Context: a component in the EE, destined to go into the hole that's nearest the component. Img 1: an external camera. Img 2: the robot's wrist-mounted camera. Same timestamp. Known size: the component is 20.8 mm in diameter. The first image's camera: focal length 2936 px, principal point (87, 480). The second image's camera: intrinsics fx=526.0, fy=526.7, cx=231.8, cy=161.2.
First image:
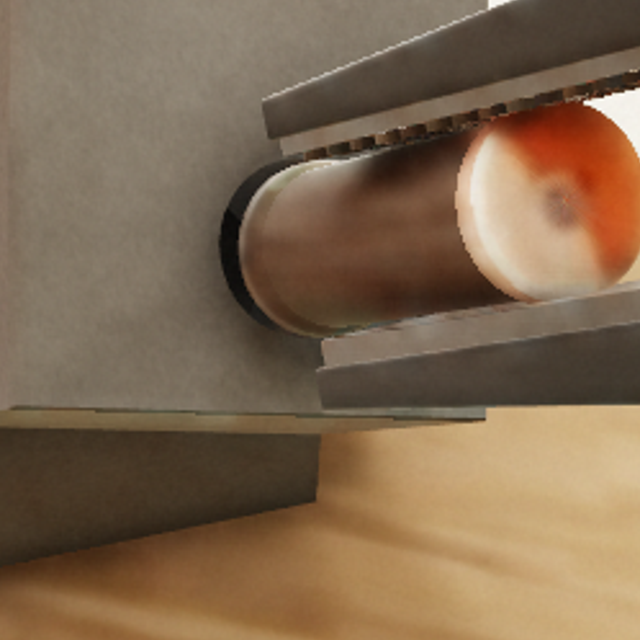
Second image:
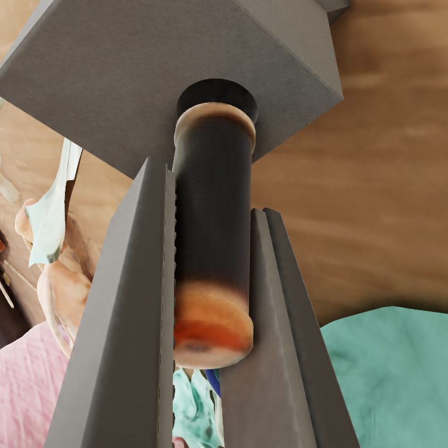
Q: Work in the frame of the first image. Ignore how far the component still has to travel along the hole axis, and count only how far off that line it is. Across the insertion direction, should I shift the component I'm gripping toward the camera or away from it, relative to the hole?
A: I should shift it away from the camera.
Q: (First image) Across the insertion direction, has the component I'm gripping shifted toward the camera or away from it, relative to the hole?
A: It has shifted toward the camera.
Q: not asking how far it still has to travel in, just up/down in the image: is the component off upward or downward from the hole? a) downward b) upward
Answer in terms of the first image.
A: a
